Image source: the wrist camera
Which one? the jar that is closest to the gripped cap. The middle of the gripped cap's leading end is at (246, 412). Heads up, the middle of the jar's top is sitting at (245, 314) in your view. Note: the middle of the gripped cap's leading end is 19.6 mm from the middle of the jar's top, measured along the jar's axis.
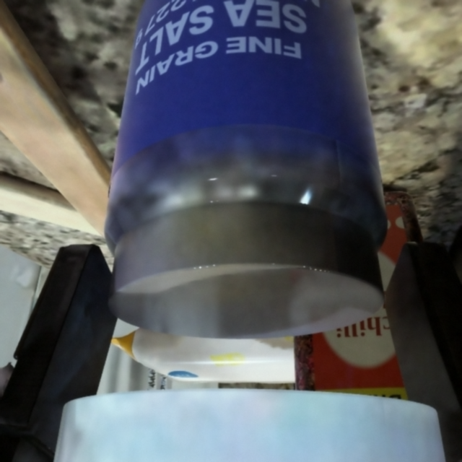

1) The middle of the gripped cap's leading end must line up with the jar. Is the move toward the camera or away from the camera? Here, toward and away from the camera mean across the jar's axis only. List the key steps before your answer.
Leading end at (246, 412), jar at (245, 314)
Gap along the axis ≈ 19.6 mm
Pushed straight on, it lands at (245, 311)
Its miss has a component of 3.5 px toward the camera
Scale that way ≈ 1.18 px/mm
Offset = 3.5 / 1.18 = 3.0 mm
So: Away
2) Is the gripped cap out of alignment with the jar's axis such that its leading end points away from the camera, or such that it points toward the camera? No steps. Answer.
Away
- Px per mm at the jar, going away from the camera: 1.1
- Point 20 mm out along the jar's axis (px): (246, 415)
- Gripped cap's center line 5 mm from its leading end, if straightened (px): (247, 442)
